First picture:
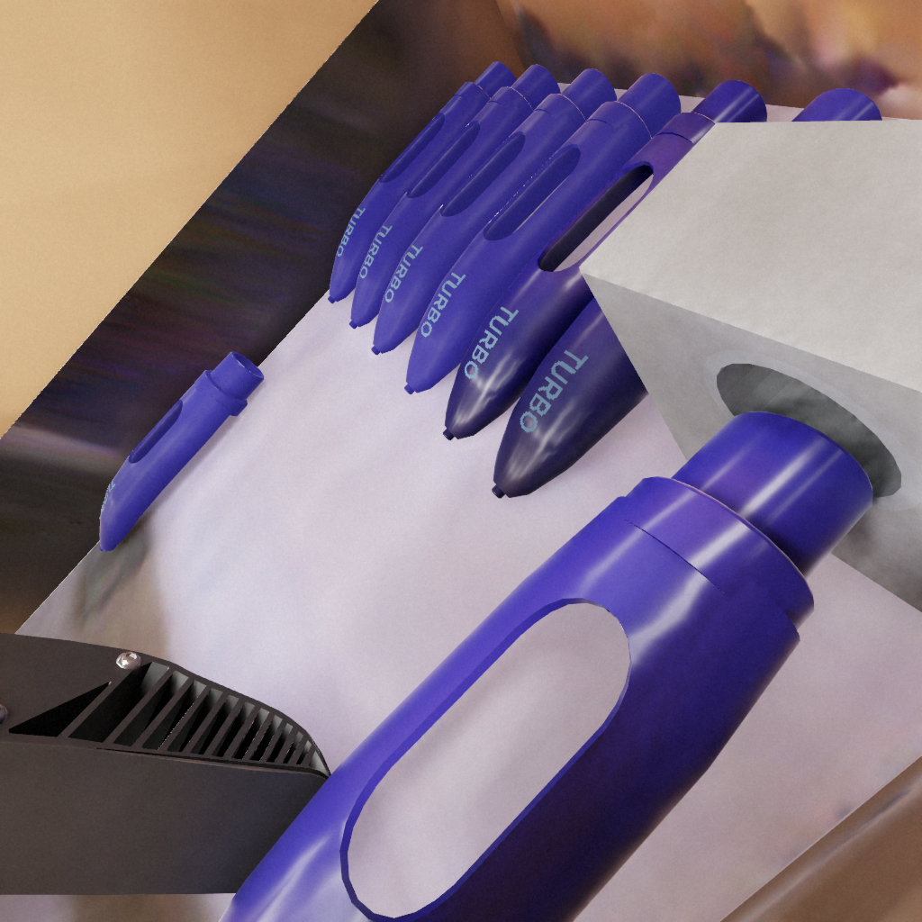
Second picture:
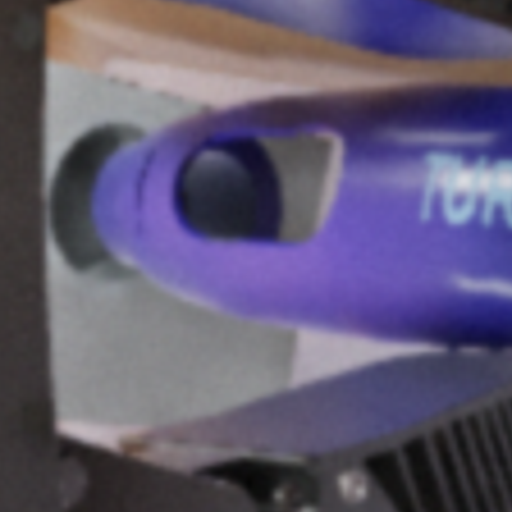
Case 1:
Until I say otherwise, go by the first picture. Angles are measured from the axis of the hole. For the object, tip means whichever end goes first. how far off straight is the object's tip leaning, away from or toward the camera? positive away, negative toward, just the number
+7.5°
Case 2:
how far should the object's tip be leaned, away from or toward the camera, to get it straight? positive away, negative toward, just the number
-7.5°
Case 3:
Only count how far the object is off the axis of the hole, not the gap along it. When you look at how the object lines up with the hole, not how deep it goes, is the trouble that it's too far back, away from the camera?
Yes
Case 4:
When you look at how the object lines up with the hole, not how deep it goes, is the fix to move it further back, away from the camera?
No
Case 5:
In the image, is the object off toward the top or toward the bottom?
Bottom
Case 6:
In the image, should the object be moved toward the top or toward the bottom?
Top
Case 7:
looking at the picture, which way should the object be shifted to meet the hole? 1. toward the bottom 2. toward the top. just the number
2
